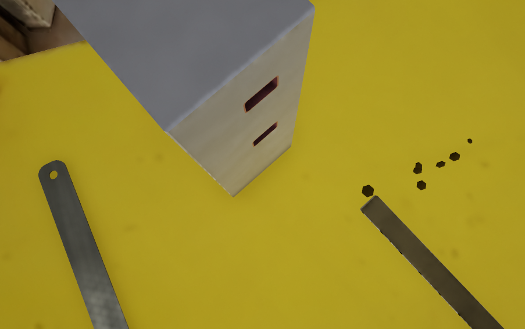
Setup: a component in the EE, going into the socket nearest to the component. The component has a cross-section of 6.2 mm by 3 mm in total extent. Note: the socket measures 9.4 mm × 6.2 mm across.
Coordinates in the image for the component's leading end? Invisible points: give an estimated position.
(367, 202)

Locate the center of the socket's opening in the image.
(265, 134)

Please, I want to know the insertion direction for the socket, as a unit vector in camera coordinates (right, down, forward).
[-0.66, -0.72, 0.19]

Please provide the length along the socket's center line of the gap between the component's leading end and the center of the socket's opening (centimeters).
3.48

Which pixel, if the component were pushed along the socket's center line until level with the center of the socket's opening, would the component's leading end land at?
(284, 114)

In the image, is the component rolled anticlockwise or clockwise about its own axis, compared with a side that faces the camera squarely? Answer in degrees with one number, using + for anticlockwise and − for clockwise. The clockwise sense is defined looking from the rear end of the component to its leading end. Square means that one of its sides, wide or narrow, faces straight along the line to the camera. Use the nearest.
-4.4

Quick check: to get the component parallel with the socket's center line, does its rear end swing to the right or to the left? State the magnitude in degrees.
0.1° left

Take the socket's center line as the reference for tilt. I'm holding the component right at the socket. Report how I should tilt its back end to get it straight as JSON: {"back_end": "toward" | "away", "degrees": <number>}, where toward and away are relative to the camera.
{"back_end": "toward", "degrees": 4.8}

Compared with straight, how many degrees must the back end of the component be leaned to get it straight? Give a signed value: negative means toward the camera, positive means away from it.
-4.8°

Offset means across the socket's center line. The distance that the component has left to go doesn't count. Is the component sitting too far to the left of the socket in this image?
No
